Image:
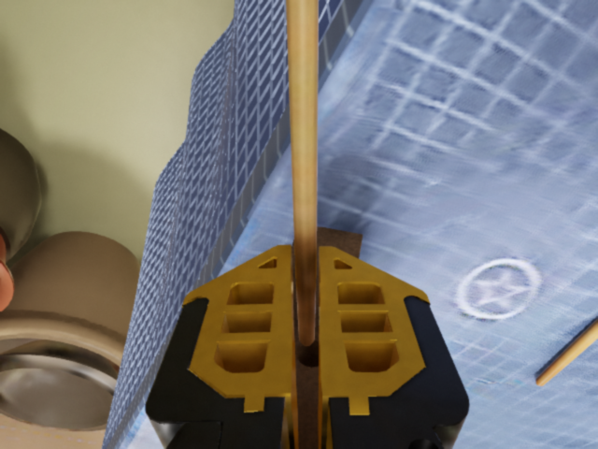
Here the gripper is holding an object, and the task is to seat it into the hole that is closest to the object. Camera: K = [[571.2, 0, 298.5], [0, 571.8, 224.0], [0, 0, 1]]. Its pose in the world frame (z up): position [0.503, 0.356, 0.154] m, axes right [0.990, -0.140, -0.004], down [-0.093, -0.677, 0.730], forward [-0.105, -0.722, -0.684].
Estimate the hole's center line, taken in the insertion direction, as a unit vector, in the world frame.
[-0.19, -0.98, 0.00]
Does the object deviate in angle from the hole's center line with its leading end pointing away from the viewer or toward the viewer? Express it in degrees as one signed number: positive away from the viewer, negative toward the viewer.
-9
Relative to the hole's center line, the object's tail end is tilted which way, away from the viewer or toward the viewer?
away
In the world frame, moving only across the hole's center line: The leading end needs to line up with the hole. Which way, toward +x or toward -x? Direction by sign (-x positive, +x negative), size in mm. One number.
-2
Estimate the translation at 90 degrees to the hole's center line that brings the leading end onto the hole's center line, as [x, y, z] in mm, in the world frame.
[1.9, -0.4, -0.3]
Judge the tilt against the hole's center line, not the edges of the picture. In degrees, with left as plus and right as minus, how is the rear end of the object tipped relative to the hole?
+5°
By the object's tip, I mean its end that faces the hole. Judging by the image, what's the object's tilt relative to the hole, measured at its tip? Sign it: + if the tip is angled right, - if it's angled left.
5°
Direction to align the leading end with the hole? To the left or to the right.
right
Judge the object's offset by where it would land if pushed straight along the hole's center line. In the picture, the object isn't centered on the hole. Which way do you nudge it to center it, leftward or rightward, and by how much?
Rightward, 2 mm
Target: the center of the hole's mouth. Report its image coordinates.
[311, 353]
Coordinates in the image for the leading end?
[306, 342]
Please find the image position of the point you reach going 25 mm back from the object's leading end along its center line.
[306, 285]
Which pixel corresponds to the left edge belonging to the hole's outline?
[296, 351]
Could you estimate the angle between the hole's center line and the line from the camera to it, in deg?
31 degrees
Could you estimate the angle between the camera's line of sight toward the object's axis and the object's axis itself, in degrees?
41 degrees
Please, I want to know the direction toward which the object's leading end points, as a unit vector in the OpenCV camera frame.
[0.02, 0.79, 0.61]
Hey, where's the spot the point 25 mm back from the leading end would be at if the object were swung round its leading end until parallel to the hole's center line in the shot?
[312, 296]
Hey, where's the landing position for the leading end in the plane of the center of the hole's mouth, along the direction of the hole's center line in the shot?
[305, 353]
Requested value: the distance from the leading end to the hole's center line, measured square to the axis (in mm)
2 mm
